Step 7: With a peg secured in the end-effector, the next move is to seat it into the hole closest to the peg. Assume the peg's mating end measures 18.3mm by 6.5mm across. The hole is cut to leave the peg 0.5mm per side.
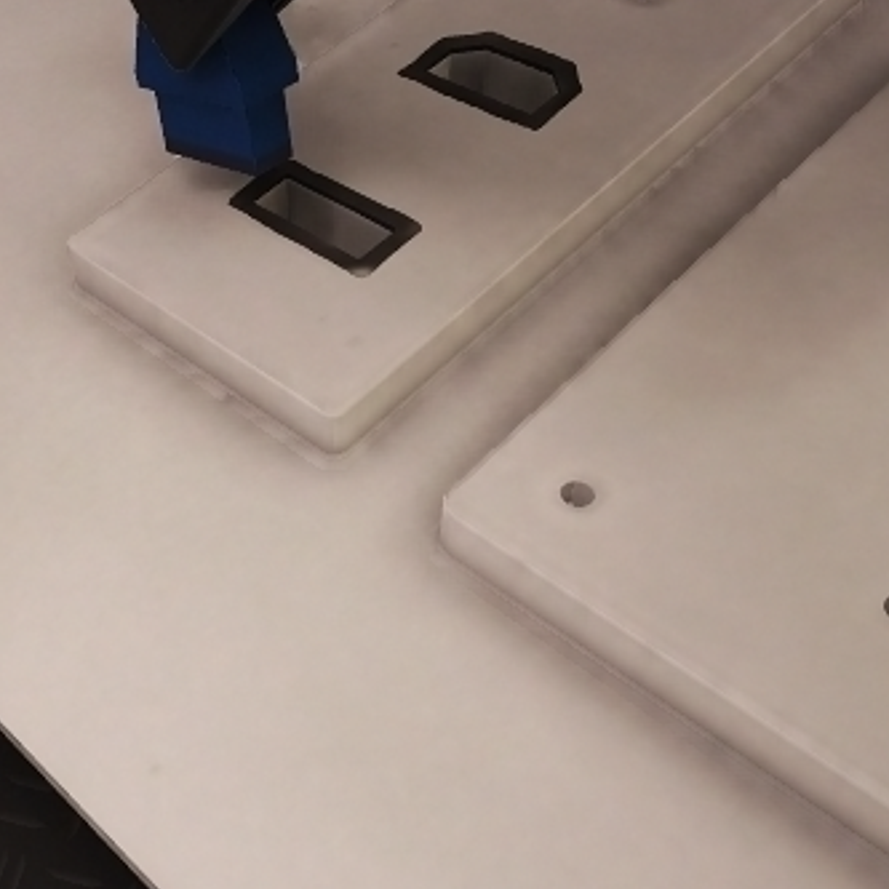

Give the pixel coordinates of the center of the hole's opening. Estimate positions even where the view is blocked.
[321, 214]
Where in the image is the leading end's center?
[227, 154]
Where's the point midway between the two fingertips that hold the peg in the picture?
[185, 13]
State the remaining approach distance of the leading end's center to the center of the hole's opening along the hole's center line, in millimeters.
7 mm
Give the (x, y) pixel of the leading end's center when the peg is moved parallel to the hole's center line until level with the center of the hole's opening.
[232, 198]
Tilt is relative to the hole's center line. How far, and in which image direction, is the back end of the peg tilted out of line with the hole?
4° to the left
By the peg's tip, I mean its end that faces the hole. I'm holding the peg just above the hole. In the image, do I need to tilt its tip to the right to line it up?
No
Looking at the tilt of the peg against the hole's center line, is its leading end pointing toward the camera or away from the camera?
Toward
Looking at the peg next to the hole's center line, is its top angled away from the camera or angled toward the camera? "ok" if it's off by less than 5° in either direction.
Away
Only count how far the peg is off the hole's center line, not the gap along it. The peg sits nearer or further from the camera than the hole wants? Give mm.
Further, 5 mm.
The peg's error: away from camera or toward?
Away from the camera.
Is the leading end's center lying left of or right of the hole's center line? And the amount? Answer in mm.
Left, 12 mm
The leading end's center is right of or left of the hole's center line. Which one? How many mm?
Left, 12 mm
